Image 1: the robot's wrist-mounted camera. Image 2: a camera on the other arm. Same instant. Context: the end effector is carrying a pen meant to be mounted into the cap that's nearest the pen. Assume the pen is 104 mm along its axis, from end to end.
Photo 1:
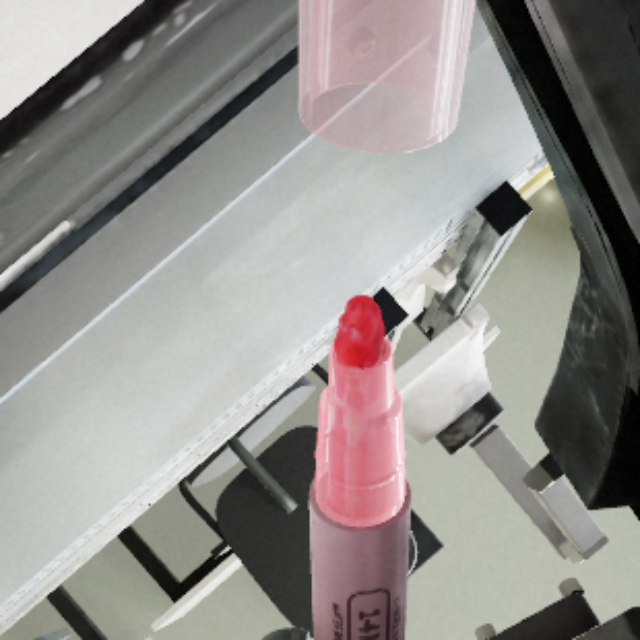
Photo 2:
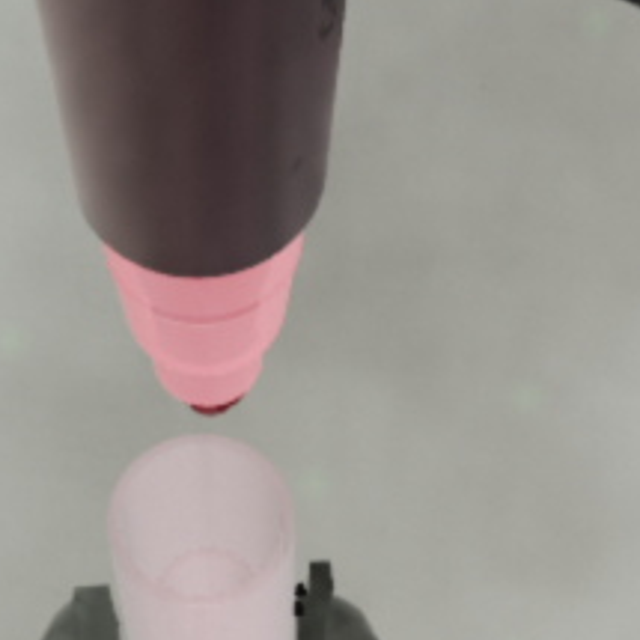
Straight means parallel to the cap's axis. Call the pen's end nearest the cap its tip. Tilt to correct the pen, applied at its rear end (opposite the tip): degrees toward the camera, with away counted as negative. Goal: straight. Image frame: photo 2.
-3°
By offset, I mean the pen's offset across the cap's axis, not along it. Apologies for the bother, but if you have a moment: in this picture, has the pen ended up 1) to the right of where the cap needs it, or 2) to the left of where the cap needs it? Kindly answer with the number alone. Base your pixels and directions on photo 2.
1
